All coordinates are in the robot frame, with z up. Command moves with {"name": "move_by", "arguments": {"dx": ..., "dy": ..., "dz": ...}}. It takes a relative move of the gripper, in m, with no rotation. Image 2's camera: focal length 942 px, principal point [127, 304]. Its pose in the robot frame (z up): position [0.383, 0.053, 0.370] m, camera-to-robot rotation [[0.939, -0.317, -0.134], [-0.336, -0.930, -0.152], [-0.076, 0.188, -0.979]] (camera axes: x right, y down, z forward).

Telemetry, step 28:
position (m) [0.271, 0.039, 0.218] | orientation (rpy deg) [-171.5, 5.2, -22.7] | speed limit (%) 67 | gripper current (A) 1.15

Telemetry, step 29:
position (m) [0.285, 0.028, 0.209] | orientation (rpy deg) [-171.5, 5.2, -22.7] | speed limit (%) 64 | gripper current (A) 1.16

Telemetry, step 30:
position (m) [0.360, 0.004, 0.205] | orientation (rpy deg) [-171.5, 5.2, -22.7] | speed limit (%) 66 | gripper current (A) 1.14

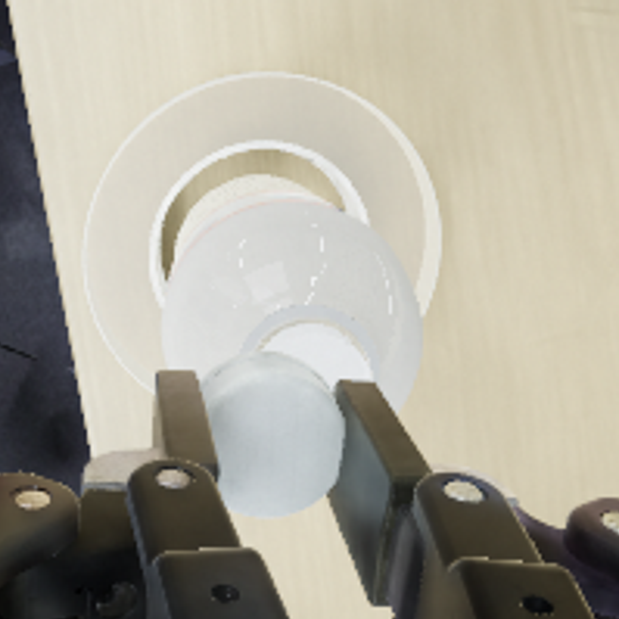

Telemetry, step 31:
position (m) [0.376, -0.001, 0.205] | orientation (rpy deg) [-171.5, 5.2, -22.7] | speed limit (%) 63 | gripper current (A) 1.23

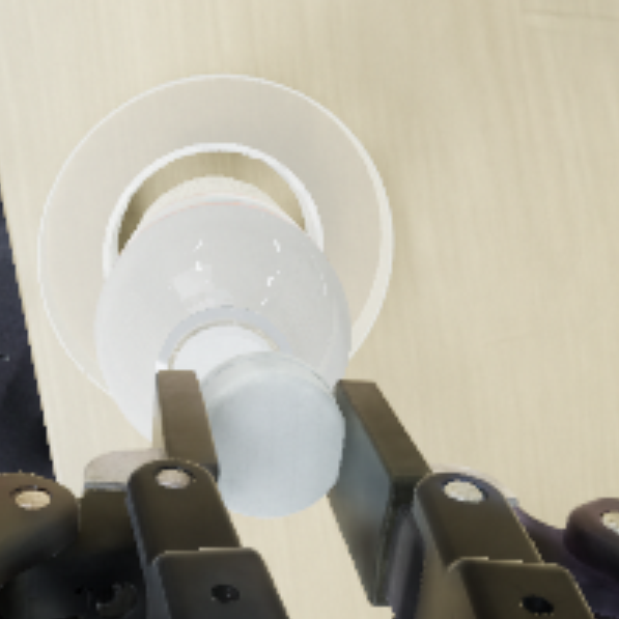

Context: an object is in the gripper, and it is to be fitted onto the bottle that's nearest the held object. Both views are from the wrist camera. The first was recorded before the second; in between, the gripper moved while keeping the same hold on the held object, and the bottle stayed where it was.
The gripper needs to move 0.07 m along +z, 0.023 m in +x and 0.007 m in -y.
{"name": "move_by", "arguments": {"dx": 0.023, "dy": -0.007, "dz": 0.070}}
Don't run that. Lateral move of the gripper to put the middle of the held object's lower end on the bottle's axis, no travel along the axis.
{"name": "move_by", "arguments": {"dx": -0.005, "dy": 0.004, "dz": 0.000}}
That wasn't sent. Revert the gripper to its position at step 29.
{"name": "move_by", "arguments": {"dx": -0.091, "dy": 0.029, "dz": 0.004}}
